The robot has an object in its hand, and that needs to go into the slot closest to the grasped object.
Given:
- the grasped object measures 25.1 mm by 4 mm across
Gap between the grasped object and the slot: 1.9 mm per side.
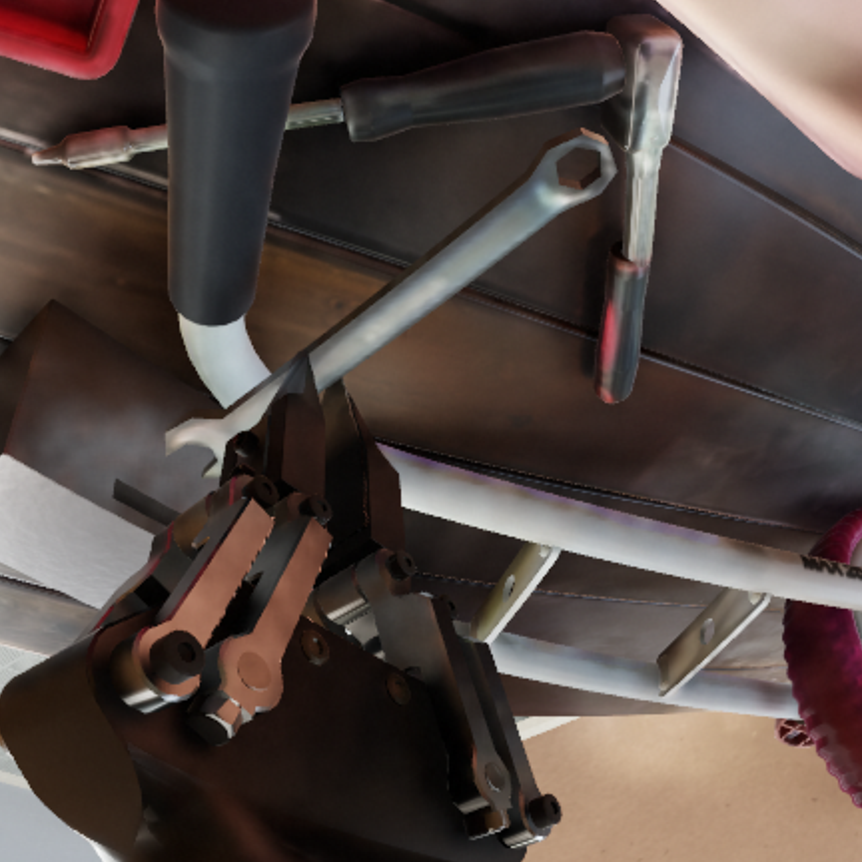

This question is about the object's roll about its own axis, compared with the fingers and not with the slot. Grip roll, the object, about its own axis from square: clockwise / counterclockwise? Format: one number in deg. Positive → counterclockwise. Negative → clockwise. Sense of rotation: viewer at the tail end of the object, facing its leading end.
0

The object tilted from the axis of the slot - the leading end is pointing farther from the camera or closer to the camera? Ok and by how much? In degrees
farther, 6°

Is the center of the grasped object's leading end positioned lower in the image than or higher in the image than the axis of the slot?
higher

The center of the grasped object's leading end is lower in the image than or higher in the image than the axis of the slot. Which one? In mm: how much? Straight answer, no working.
higher, 5.5 mm

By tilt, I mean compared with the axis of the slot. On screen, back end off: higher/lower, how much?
Lower, 2°

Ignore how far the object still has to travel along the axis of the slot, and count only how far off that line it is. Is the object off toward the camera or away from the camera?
away from the camera
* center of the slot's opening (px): (152, 508)
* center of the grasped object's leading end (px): (184, 462)
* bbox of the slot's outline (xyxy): [112, 477, 189, 538]
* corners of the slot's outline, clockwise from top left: (115, 477), (189, 518), (188, 538), (112, 497)
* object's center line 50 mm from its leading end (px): (297, 383)
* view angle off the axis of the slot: 49°
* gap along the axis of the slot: 14.5 mm
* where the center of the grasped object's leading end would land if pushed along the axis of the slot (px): (154, 484)
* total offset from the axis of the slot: 9.6 mm
